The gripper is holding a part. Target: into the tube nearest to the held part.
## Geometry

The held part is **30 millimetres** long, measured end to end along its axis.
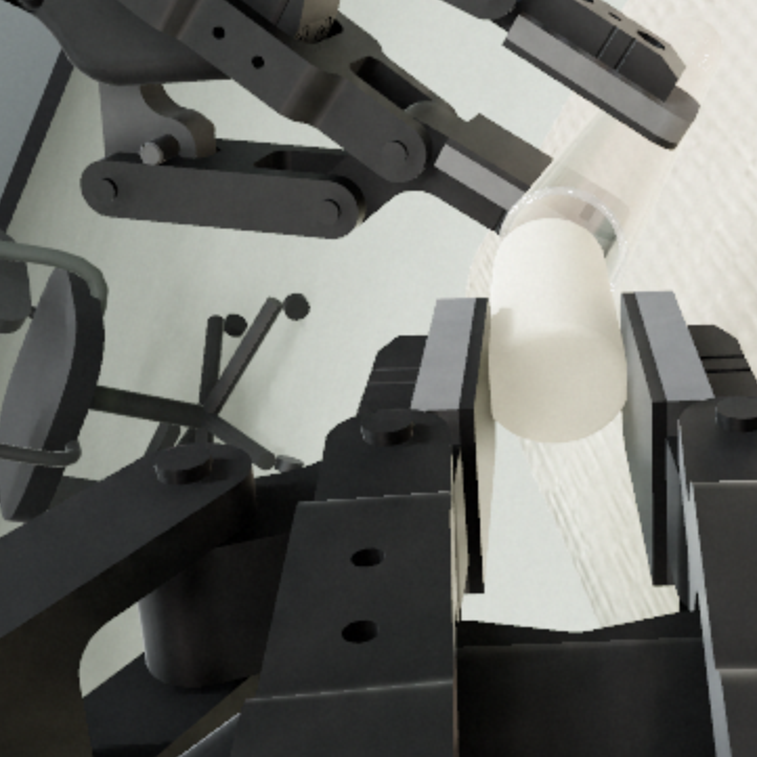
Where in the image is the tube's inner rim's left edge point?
x=505, y=248
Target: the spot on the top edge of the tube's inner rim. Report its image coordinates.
x=562, y=195
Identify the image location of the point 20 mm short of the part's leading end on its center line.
x=553, y=343
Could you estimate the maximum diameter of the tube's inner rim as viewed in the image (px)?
115
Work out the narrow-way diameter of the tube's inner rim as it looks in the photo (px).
106
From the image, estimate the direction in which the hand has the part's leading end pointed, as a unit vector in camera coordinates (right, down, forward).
[-0.04, -0.53, 0.84]
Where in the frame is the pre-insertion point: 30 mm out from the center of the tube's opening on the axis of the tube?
x=516, y=323
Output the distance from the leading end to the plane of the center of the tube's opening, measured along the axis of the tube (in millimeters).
7.0
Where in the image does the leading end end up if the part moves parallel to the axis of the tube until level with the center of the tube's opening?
x=559, y=247
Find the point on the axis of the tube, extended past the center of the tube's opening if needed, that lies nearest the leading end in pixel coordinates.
x=552, y=266
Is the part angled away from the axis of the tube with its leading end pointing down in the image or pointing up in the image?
Up
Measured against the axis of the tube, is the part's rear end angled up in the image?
No
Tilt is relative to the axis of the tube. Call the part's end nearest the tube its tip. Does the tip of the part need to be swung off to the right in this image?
Yes.
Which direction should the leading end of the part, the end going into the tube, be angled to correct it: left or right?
right
